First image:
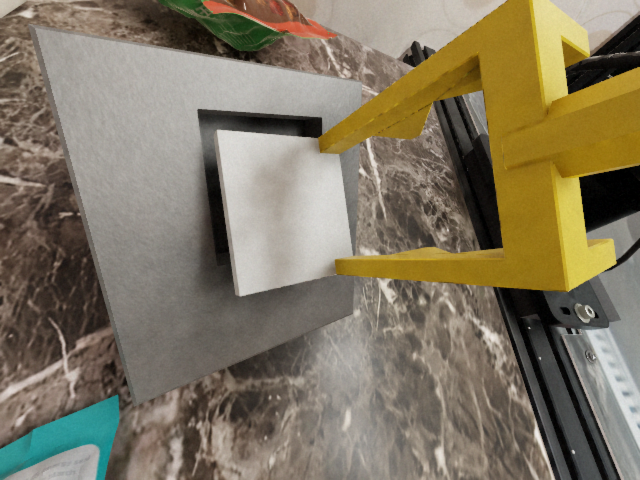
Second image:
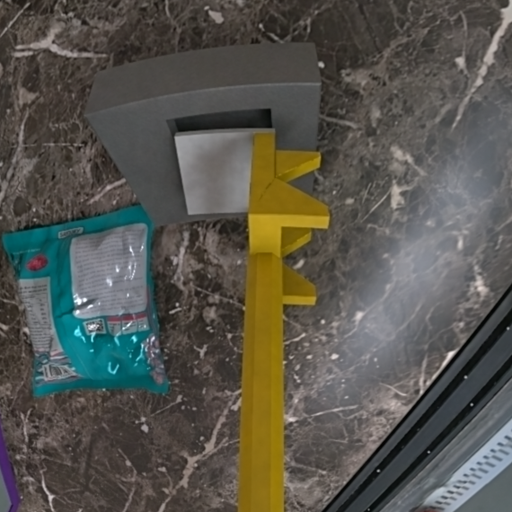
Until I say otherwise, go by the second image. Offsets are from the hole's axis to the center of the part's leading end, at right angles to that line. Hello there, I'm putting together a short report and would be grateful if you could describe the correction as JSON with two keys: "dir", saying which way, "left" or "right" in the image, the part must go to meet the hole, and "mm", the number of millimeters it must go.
{"dir": "left", "mm": 1}

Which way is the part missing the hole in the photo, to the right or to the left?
It's missing it to the right.

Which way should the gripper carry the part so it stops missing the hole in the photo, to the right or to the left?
It should carry it to the left.

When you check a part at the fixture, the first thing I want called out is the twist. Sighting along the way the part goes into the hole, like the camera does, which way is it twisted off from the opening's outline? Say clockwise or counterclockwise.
clockwise

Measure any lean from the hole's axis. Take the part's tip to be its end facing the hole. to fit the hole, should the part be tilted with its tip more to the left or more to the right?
left

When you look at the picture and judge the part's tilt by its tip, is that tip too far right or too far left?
The tip is too far right.

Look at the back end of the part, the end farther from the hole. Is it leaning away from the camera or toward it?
Toward it

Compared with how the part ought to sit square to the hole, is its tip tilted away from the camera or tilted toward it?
Away from the camera

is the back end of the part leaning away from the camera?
no

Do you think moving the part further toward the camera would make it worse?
No
